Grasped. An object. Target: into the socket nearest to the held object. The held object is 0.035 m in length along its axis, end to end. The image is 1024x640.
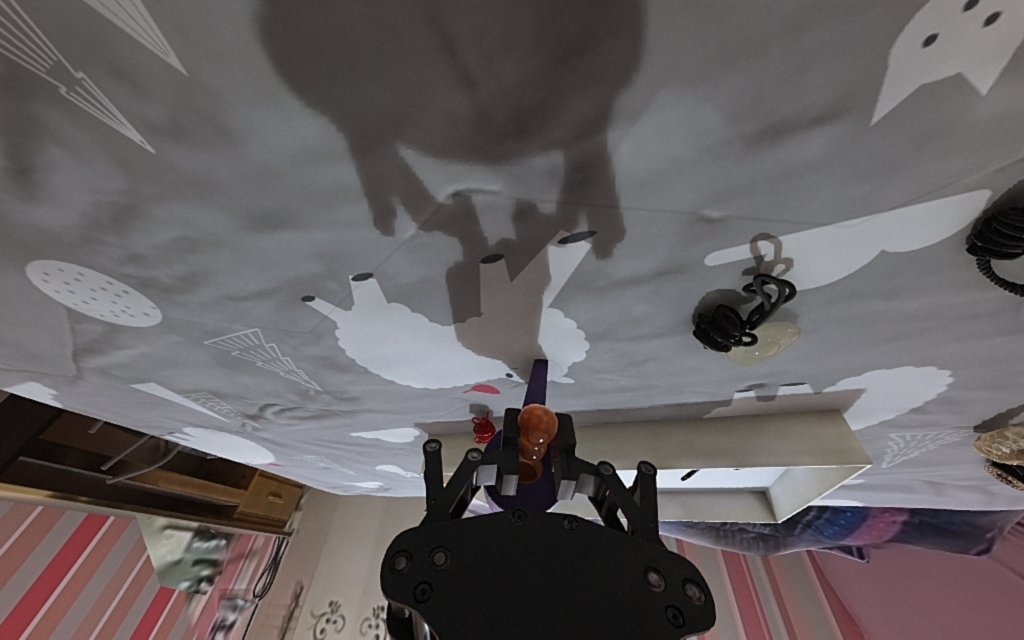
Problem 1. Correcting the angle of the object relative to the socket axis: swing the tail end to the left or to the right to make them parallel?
left
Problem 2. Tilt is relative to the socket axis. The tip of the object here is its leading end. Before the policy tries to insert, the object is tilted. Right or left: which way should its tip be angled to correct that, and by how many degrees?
Right, 2 degrees
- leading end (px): (526, 459)
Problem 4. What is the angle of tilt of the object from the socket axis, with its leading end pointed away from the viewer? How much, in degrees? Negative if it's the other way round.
-18
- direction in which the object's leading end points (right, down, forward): [-0.14, 0.82, 0.55]
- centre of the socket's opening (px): (524, 465)
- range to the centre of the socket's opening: 17.2 cm
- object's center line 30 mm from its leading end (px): (538, 420)
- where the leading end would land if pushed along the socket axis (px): (526, 460)
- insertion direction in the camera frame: [-0.03, 0.63, 0.77]
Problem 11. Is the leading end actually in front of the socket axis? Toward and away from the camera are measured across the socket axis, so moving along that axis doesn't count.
no
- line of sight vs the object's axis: 34 degrees
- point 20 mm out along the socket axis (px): (527, 453)
